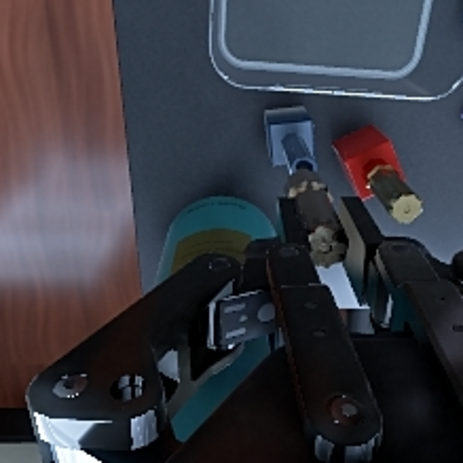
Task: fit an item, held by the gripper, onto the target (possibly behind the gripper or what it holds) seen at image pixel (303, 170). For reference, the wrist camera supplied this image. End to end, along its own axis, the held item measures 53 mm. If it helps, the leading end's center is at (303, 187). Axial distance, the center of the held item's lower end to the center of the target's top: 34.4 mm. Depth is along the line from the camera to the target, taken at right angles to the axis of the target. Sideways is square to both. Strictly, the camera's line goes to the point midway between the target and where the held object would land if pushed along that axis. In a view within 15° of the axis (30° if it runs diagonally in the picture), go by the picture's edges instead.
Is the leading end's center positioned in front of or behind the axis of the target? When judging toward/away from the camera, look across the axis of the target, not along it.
in front
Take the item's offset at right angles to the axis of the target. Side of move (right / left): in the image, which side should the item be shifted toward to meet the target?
Right
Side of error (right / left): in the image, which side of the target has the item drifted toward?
Left
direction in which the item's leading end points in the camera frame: [-0.05, -0.42, 0.90]
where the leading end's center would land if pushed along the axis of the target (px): (294, 162)
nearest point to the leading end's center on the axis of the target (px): (314, 195)
